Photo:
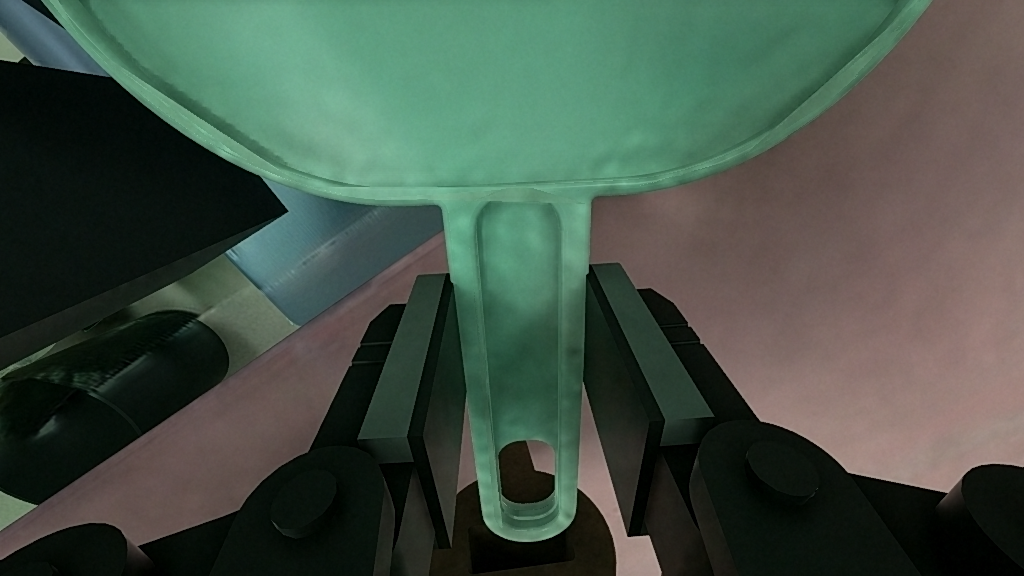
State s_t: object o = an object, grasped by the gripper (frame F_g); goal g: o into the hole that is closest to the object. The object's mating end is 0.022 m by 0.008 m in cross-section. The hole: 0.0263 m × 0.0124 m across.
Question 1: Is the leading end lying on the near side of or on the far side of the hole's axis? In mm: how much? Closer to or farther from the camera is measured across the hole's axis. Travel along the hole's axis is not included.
2.2 mm to the near side
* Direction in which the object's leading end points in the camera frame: [0.05, 0.92, 0.39]
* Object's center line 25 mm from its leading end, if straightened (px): [526, 447]

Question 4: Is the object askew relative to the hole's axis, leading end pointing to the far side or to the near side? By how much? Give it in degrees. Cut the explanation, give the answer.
1° to the far side

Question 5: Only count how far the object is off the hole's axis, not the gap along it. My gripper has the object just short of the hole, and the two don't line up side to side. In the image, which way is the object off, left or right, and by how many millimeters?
Right, 2.7 mm

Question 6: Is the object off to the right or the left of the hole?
It's off to the right.

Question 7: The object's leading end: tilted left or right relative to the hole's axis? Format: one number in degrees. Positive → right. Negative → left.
0

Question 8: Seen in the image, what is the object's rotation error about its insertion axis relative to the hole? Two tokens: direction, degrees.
clockwise 4

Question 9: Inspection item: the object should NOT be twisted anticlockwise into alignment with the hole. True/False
False
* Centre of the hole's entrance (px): [519, 542]
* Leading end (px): [529, 528]
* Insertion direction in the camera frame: [0.04, 0.93, 0.37]
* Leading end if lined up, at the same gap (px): [518, 520]
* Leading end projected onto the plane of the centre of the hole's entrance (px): [530, 550]
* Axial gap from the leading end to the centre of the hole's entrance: 7.9 mm
